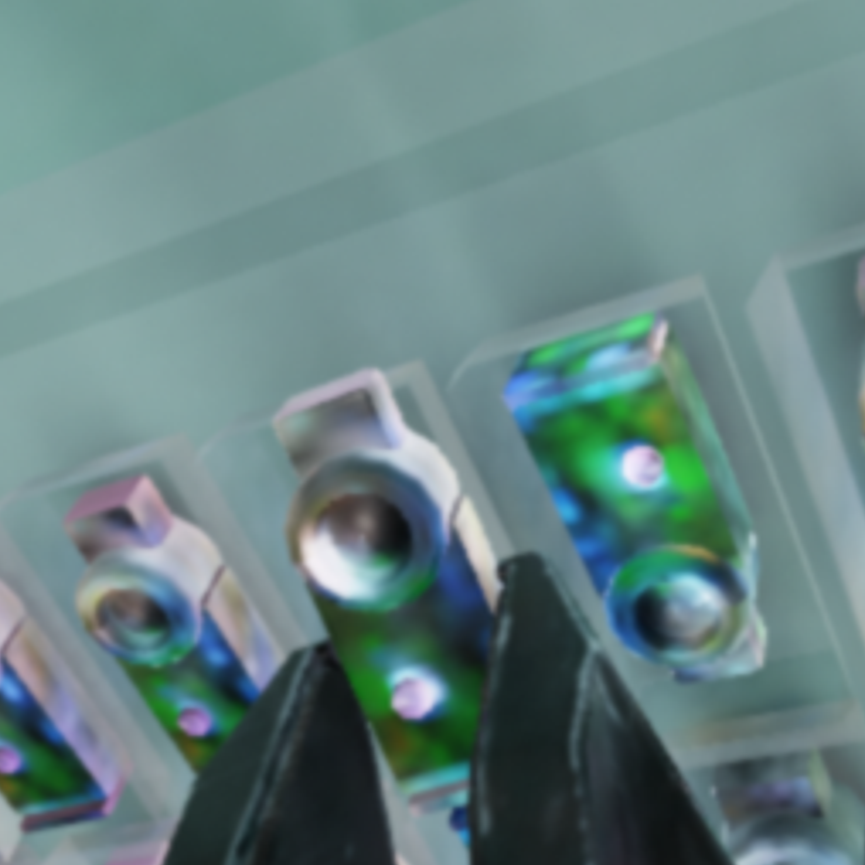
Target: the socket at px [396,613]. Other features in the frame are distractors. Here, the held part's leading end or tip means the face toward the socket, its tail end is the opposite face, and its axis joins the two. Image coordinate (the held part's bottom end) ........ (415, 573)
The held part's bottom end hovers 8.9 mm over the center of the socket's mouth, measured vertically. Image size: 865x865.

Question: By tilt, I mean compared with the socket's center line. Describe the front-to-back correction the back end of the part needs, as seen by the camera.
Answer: Leaning away from the camera

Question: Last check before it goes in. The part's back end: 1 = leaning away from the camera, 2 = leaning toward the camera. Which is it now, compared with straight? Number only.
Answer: 2

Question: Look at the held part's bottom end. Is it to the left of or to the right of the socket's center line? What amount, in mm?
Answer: 0 mm

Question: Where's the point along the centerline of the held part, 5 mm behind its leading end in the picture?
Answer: (405, 598)

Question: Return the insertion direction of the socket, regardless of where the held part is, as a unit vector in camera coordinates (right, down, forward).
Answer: [0.25, -0.62, 0.74]

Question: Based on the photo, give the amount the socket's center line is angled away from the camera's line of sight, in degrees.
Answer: 41°

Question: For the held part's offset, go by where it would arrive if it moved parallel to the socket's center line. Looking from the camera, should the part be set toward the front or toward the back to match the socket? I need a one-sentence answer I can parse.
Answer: It should be set toward the back.

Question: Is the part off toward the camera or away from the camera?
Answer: toward the camera

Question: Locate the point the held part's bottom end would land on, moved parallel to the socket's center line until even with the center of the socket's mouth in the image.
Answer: (440, 509)

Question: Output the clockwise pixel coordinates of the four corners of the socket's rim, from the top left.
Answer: (182, 451), (409, 384), (595, 764), (386, 799)

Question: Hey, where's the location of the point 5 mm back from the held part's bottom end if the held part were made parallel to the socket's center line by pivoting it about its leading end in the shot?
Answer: (400, 611)

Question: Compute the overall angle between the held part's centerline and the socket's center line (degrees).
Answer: 15°
